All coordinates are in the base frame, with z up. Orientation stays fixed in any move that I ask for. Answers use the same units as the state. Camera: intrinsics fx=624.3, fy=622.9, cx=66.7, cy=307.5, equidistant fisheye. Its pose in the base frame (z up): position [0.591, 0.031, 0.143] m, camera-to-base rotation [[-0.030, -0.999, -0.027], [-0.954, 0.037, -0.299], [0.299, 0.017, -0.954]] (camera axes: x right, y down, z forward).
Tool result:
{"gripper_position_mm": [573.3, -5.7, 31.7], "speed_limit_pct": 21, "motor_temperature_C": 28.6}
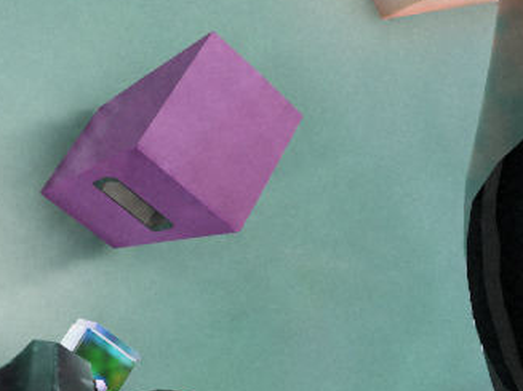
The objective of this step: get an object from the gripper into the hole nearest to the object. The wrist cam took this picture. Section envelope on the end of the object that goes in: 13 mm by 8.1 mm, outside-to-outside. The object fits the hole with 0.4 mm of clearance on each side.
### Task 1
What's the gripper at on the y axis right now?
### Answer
-5.7 mm
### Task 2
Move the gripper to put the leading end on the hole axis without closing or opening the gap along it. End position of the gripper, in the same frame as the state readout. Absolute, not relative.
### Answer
[578.8, 2.0, 29.8]
